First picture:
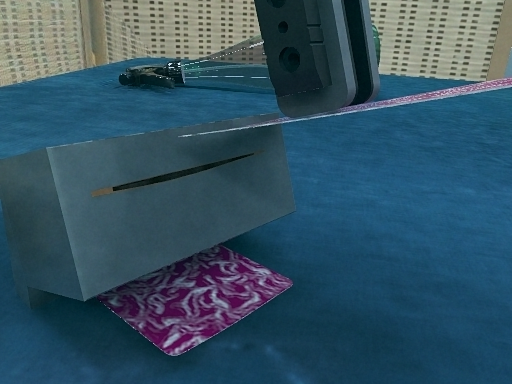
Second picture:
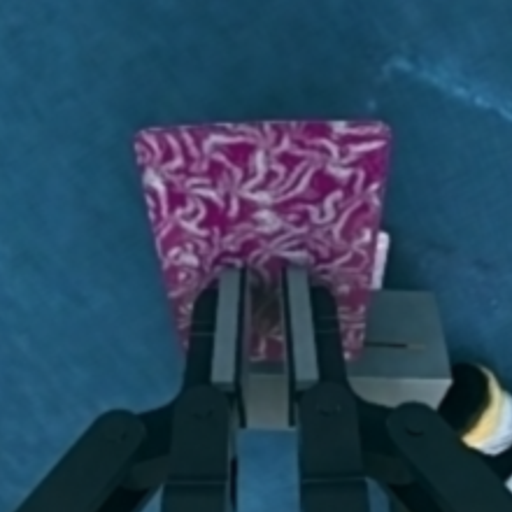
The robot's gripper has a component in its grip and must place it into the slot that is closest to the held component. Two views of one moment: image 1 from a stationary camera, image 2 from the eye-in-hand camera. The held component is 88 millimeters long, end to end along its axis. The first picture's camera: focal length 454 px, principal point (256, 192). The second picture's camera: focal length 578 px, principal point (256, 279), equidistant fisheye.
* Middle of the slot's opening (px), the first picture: (193, 170)
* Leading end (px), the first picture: (235, 127)
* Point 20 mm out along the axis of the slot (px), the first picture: (238, 165)
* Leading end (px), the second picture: (271, 361)
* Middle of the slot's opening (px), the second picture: (326, 342)
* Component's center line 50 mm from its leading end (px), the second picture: (267, 249)
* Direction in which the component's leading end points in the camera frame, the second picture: [0.04, 0.69, 0.73]
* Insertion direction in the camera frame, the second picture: [-0.04, 0.67, 0.74]
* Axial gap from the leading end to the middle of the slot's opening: 0.003 m
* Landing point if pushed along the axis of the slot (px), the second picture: (270, 367)
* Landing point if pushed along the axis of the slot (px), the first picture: (228, 128)

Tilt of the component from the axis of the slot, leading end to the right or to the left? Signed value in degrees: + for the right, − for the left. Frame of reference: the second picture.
4.9

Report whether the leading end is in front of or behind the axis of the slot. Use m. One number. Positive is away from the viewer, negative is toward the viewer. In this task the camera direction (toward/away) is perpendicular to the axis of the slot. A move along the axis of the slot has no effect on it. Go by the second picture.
-0.014

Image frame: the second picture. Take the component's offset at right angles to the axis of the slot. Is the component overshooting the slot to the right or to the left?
left

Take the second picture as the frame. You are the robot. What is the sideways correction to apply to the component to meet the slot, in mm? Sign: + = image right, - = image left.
+17 mm

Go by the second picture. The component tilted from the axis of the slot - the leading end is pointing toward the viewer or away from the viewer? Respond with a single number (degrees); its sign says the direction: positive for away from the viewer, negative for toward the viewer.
-0.5

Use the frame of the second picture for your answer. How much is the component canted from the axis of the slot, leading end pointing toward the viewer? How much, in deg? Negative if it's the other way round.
0.5

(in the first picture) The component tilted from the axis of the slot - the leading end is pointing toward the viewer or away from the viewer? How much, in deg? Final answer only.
Toward, 4.8°
